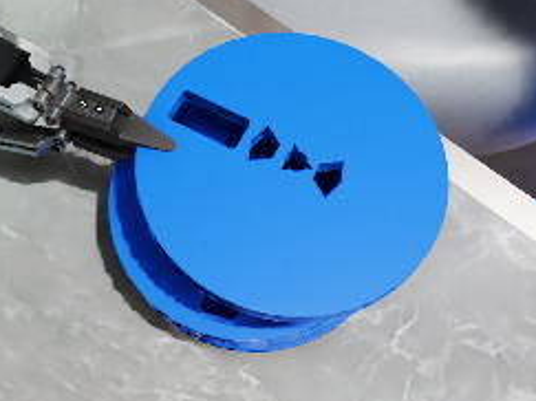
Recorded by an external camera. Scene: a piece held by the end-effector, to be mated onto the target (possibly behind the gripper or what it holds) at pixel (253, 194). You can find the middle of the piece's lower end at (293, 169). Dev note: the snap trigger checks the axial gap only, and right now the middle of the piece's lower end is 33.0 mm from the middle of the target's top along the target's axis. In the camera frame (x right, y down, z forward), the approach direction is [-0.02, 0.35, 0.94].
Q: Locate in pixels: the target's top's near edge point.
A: (257, 341)
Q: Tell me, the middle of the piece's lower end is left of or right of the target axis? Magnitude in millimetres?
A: right, 24.9 mm
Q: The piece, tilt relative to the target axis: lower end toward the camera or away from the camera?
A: toward
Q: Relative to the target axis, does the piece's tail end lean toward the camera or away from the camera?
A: away
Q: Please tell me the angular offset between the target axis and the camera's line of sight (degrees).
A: 18°
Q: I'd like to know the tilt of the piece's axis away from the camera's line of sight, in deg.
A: 27°
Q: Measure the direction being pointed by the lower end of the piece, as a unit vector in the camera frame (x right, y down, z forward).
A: [-0.13, 0.44, 0.89]
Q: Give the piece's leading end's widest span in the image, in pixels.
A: 309 px
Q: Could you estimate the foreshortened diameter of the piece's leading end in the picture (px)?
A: 275 px
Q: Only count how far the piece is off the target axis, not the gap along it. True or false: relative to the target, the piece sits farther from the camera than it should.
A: True
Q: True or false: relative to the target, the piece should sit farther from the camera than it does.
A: False
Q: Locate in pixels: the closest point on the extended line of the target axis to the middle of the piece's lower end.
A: (250, 176)
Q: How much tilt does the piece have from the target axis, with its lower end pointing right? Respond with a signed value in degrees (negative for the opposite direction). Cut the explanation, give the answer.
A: -7
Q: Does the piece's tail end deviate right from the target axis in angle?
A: yes
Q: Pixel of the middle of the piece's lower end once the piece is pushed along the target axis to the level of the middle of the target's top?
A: (292, 188)
